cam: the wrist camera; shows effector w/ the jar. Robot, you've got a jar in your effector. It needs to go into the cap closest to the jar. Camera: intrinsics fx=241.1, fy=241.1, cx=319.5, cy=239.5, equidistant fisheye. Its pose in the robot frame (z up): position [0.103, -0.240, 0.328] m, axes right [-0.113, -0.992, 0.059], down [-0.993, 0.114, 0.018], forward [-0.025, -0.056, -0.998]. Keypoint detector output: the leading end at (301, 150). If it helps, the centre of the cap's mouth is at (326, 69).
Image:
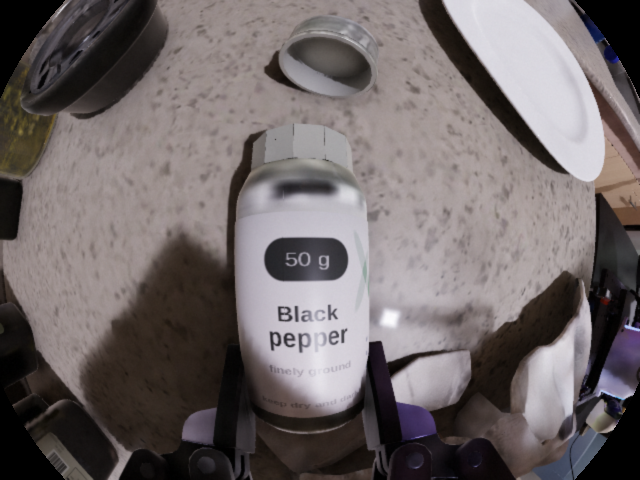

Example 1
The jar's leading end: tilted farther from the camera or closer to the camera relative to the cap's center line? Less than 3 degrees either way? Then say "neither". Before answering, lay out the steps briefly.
If it were straight, the jar would be seen about 68° from end-on
It's seen about 61° from end-on
Its rear end leans 68 - 61 = 7° closer to the camera, so its leading end points farther from the camera
Answer: Farther

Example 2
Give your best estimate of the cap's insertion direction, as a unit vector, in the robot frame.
[0.94, -0.34, -0.05]

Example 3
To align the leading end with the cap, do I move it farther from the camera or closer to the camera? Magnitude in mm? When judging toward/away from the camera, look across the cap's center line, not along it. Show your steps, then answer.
Leading end at (301, 150), cap at (326, 69)
Gap along the axis ≈ 39.2 mm
Pushed straight in, it lands at (325, 75)
Its miss has a component of 6.5 px farther from the camera
Scale that way ≈ 1.44 px/mm
Offset = 6.5 / 1.44 = 4.5 mm
Answer: Closer, 4.5 mm

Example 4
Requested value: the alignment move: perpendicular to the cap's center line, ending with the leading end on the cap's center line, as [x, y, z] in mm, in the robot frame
[0.1, -0.3, 4.5]

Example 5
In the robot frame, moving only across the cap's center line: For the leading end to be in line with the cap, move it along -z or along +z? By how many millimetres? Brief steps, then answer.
Move right ≈ -0.2 mm, along [-0.35, -0.93, -0.11]
Move farther from the camera ≈ -4.5 mm, along [-0.01, 0.12, -0.99]
z: -0.2 × -0.11 + -4.5 × -0.99 = 4.5 mm
Answer: +z, 4.5 mm

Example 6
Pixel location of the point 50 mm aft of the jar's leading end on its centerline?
(303, 287)

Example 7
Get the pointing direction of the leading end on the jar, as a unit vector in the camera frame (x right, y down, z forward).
[-0.02, -0.99, 0.13]

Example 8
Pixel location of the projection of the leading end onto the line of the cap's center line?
(302, 146)
